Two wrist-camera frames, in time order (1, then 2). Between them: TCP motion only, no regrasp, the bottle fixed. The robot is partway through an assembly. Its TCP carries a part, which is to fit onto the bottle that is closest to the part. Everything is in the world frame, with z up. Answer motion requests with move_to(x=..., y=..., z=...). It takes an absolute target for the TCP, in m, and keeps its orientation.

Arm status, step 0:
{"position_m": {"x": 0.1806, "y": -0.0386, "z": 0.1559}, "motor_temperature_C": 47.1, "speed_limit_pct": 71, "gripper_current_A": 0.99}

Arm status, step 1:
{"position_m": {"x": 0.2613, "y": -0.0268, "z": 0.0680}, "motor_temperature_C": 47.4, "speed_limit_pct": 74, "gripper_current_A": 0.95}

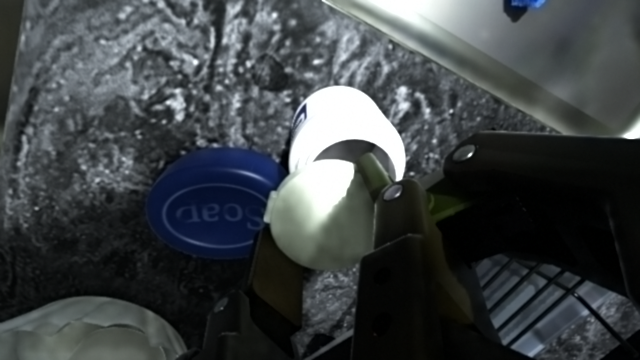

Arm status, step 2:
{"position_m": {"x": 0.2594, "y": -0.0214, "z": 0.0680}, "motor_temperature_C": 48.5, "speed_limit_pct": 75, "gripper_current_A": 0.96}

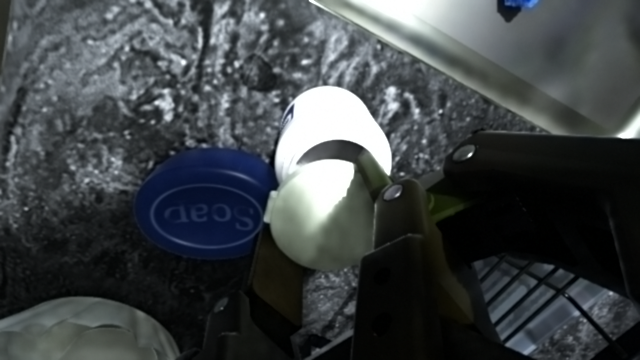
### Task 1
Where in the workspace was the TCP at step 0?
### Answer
{"x": 0.1806, "y": -0.0386, "z": 0.1559}
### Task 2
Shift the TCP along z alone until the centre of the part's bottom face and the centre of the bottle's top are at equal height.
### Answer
move_to(x=0.2594, y=-0.0214, z=0.0640)
